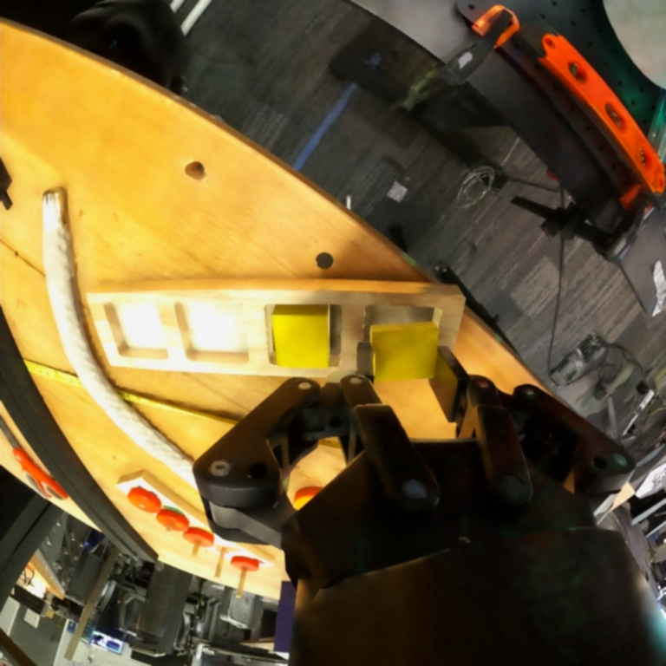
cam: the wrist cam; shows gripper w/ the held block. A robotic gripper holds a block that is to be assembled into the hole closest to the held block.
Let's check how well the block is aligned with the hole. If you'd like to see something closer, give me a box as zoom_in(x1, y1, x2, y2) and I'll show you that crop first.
zoom_in(320, 270, 470, 420)
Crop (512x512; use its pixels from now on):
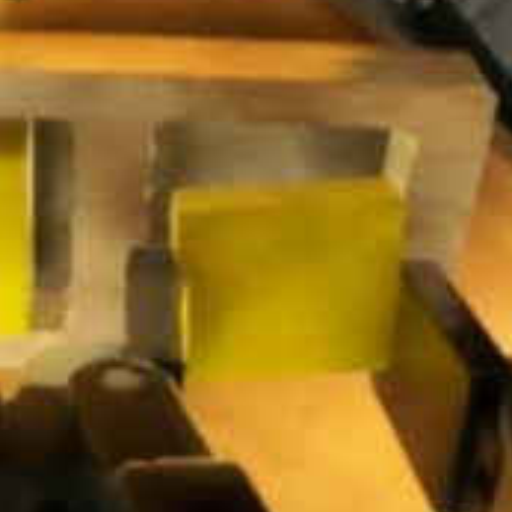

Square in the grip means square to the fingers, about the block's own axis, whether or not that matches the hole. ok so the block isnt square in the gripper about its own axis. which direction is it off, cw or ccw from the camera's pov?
ccw

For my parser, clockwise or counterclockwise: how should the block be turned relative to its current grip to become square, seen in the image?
clockwise

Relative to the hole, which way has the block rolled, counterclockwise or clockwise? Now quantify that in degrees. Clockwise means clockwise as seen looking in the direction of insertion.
counterclockwise, 6°

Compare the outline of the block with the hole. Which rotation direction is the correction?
Clockwise

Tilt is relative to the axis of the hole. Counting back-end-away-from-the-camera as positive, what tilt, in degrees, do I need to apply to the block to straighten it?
11 degrees

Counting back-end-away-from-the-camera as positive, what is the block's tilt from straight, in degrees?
-11 degrees

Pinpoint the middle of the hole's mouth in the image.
[273, 235]

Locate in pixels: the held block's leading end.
[279, 266]

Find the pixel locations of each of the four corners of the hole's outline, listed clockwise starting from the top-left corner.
[154, 118], [417, 129], [374, 337], [137, 333]

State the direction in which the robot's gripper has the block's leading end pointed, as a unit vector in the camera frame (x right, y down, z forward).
[0.04, -0.34, 0.94]

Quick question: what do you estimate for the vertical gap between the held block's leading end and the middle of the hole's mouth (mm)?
8.8 mm

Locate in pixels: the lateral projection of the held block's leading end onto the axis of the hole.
[281, 267]

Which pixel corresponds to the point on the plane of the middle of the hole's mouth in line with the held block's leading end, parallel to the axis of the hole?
[271, 234]
